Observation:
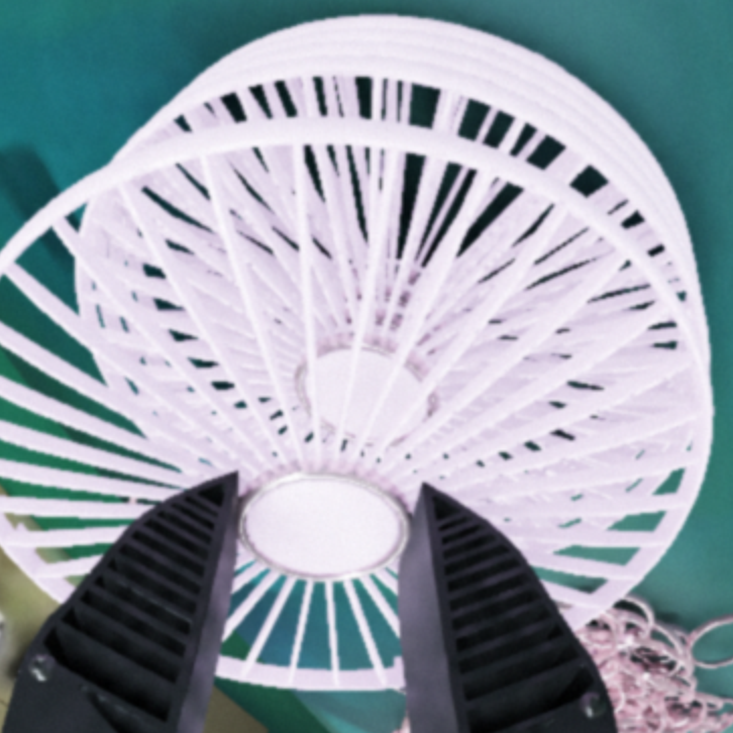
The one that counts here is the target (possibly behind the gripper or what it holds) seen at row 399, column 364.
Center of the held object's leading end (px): (325, 482)
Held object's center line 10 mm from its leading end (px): (323, 523)
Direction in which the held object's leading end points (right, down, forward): [0.03, -0.65, 0.76]
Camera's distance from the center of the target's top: 15.4 cm
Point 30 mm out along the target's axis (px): (325, 514)
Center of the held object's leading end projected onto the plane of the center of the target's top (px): (357, 391)
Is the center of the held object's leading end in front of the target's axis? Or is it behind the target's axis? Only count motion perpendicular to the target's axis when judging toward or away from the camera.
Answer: In front
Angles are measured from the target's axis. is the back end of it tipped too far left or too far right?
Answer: right
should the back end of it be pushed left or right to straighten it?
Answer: left
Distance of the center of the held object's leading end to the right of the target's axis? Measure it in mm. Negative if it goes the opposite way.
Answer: -2.0
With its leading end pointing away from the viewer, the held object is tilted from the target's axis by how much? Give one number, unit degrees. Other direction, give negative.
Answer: 8
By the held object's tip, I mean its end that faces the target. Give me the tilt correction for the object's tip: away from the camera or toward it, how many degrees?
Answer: Toward the camera, 8°
